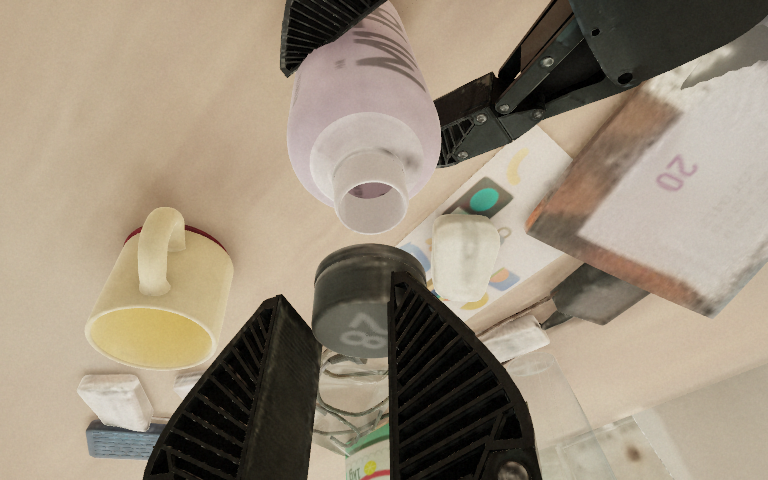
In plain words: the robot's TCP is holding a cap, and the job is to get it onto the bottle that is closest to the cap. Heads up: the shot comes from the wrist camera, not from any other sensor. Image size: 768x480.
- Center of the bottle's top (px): (372, 208)
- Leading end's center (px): (370, 278)
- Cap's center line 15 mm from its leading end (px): (370, 326)
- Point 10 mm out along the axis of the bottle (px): (374, 228)
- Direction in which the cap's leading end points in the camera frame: [-0.01, -0.74, 0.67]
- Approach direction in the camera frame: [-0.09, -0.69, 0.72]
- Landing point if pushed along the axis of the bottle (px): (364, 208)
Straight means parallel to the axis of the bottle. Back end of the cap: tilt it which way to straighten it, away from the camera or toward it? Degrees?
Toward the camera, 4°
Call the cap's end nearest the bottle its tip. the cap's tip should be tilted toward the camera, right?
no
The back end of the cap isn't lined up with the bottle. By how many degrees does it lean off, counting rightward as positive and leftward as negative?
-5°
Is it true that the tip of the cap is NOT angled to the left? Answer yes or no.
yes
